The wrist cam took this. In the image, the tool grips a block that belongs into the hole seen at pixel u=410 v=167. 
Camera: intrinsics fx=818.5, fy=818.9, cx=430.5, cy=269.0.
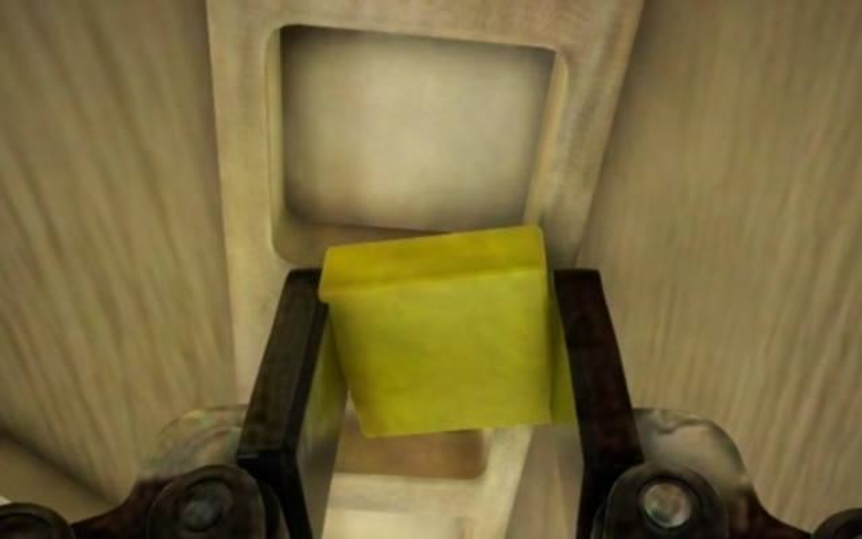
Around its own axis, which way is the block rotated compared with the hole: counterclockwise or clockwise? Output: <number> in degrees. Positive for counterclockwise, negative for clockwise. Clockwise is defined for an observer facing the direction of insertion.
14.7

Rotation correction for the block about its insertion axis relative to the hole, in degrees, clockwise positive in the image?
+14.7

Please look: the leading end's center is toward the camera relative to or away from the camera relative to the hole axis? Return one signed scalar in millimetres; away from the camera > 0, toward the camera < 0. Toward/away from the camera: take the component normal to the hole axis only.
24

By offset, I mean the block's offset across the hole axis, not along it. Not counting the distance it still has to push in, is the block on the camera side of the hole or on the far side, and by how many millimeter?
On the far side, 24 mm.

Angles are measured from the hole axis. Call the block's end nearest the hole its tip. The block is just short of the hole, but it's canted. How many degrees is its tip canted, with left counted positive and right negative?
-1.7°

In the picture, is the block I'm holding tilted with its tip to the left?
No

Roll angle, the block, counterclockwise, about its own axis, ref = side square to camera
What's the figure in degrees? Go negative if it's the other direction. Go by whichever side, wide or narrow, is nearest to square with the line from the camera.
9.3

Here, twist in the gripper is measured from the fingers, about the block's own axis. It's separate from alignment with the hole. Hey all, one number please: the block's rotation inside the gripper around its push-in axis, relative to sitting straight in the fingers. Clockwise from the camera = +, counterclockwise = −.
-6.6°

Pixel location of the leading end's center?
(447, 313)

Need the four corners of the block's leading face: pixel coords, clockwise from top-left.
(325, 244), (540, 220), (555, 374), (369, 390)

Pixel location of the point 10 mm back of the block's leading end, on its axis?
(446, 359)

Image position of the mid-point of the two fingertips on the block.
(446, 310)

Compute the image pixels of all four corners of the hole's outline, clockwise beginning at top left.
(264, 21), (577, 50), (525, 283), (271, 263)

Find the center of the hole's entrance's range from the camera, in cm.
11.6 cm

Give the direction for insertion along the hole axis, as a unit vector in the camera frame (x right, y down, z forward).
[0.00, -0.62, 0.78]

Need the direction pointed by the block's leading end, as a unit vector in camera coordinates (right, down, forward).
[0.03, -0.63, 0.78]

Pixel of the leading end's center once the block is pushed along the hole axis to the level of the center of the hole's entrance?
(446, 298)

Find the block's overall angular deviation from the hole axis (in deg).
1.7 deg
